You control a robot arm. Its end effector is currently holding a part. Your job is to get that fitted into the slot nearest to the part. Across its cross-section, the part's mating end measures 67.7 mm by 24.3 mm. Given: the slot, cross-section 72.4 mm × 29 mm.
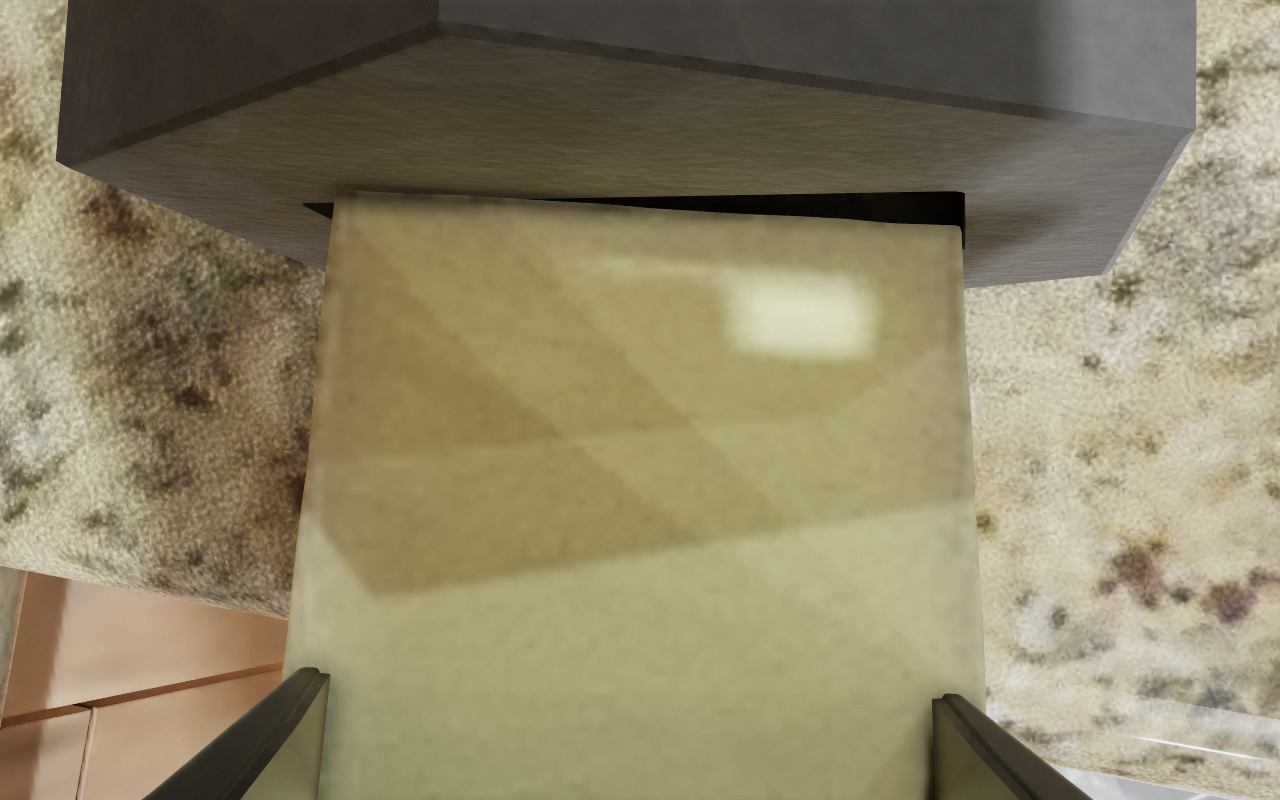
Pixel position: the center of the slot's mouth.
(643, 227)
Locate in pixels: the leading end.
(645, 250)
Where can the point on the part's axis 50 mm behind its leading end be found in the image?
(629, 692)
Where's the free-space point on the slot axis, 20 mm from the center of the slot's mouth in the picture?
(636, 399)
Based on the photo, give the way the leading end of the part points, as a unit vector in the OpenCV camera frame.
[0.03, -0.95, 0.31]
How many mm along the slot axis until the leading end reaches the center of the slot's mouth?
3 mm
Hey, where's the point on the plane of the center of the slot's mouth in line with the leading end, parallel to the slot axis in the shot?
(646, 226)
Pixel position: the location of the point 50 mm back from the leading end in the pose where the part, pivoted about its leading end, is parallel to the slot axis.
(628, 691)
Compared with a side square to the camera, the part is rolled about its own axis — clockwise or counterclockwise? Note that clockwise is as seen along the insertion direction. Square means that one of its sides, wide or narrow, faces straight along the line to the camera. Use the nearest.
clockwise
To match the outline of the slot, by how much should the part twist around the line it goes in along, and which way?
Anticlockwise, 17°.
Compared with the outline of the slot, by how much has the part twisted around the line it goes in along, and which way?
Clockwise, 17°.
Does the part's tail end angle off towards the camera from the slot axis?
yes
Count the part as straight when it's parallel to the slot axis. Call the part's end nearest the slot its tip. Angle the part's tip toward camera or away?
toward
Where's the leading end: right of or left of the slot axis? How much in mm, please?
0 mm
